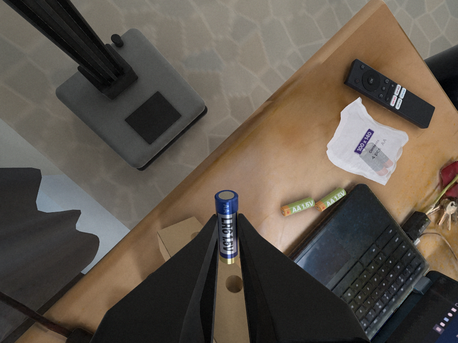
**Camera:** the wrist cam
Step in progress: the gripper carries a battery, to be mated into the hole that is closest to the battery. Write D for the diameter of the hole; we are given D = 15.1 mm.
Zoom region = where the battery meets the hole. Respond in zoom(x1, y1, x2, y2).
zoom(130, 173, 300, 343)
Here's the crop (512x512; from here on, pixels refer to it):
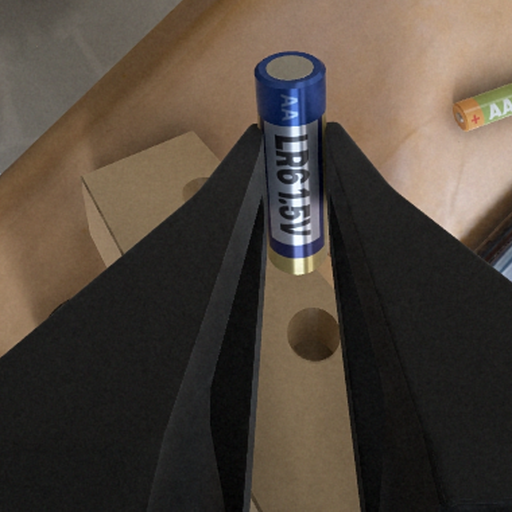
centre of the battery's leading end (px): [298, 251]
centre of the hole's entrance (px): [313, 333]
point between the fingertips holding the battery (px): [295, 145]
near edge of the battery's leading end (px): [295, 278]
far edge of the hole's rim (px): [314, 307]
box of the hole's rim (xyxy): [286, 307, 340, 361]
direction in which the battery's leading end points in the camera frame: [0.03, 0.92, 0.38]
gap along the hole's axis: 41.1 mm
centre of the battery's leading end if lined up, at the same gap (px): [321, 226]
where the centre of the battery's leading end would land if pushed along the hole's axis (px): [292, 360]
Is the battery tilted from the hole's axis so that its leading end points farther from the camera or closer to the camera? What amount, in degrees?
1° closer
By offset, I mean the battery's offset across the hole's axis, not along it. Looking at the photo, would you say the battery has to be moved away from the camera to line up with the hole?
Yes
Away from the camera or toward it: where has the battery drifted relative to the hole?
Toward it
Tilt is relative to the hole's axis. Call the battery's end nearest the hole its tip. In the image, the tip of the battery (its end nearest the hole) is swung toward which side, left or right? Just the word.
right
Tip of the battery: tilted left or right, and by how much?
Right by 4°
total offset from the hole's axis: 9.4 mm
